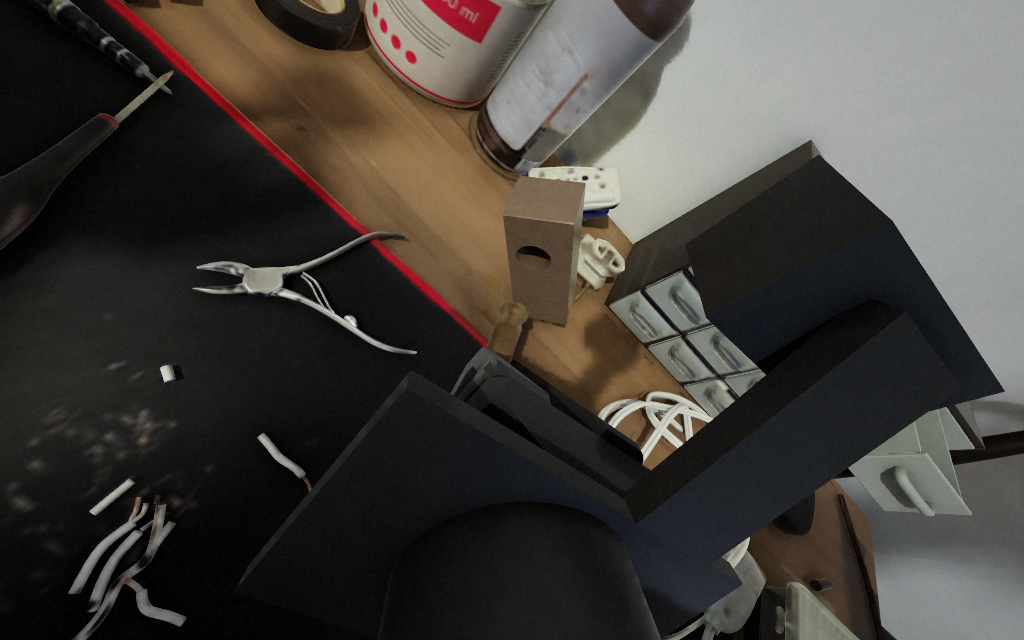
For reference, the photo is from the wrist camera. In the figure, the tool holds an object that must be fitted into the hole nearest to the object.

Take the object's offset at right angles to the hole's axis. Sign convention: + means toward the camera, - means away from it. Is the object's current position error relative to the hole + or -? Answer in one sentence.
The error is -.

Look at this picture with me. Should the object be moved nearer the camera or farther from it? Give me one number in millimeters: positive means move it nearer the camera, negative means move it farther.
+3 mm
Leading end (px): (515, 307)
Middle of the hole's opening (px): (533, 258)
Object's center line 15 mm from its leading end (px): (508, 331)
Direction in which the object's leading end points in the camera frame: [0.27, -0.80, 0.54]
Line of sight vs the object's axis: 55.3°
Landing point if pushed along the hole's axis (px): (531, 261)
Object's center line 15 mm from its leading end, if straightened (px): (507, 331)
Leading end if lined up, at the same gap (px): (517, 305)
